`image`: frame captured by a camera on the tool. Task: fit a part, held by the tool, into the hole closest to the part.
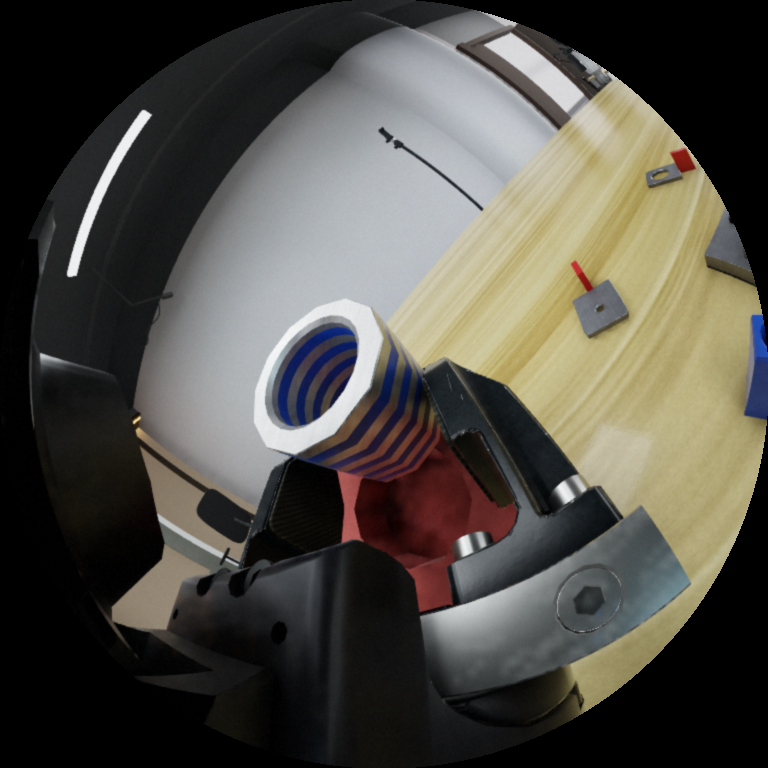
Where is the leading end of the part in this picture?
[385, 421]
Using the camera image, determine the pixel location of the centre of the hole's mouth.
[407, 506]
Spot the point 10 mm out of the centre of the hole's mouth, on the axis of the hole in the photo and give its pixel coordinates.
[395, 505]
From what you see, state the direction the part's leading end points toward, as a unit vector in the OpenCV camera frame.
[0.49, 0.43, 0.76]
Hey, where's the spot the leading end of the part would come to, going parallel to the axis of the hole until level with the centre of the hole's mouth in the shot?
[398, 429]
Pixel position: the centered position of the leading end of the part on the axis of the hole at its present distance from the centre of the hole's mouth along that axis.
[394, 505]
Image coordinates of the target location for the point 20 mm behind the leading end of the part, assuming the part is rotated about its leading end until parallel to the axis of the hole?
[356, 401]
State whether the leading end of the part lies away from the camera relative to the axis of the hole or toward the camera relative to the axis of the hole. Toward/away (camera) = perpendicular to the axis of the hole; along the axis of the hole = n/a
away
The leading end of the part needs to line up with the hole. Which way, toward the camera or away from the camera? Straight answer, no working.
toward
